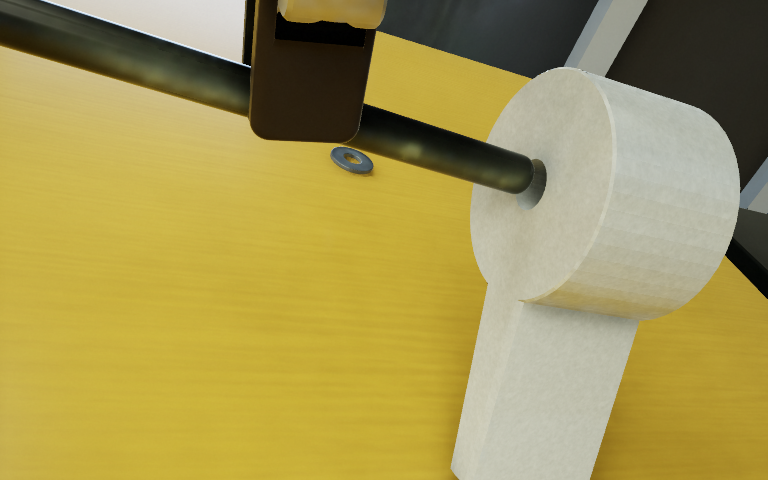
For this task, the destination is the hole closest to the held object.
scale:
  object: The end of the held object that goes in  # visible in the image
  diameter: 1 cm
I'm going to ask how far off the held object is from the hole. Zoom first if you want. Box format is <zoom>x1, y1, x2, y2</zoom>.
<zoom>360, 50, 580, 270</zoom>
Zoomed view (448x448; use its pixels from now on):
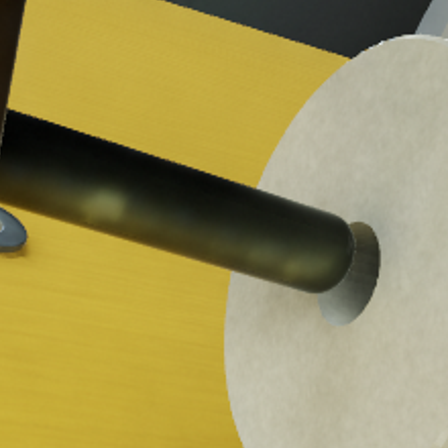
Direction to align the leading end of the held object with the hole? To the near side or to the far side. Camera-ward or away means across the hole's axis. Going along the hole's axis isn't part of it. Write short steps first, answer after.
Leading end at [338, 259], hole at [347, 273]
Gap along the axis ≈ 2.2 mm
Pushed straight in, it lands at [353, 262]
Its miss has a component of 3.3 px to the near side
Scale that way ≈ 4.57 px/mm
Offset = 3.3 / 4.57 = 0.7 mm
Final answer: Far side
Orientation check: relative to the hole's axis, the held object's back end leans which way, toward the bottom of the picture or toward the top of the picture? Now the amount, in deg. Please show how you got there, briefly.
Leading end at [338, 259]
30 mm back along its center line: [127, 194]
If it were straight, that would be at [118, 206]
The difference has a component of 13.6 px toward the top of the picture
At about 8.97 px/mm, that's 13.6 / 8.97 = 1.5 mm
Its back end leans asin(1.5 / 30) = 3° that way, so its leading end points toward the bottom of the picture
Final answer: 3 deg up
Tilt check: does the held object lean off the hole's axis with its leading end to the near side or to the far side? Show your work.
If it were straight, the held object would be seen about 57° from end-on
It's seen about 55° from end-on
Its back end leans 57 - 55 = 2° to the near side, so its leading end points to the far side
Final answer: Far side
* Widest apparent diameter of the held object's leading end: 76 px
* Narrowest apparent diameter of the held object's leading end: 44 px
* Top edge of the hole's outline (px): [361, 221]
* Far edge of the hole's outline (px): [319, 267]
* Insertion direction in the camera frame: [0.91, 0.16, 0.38]
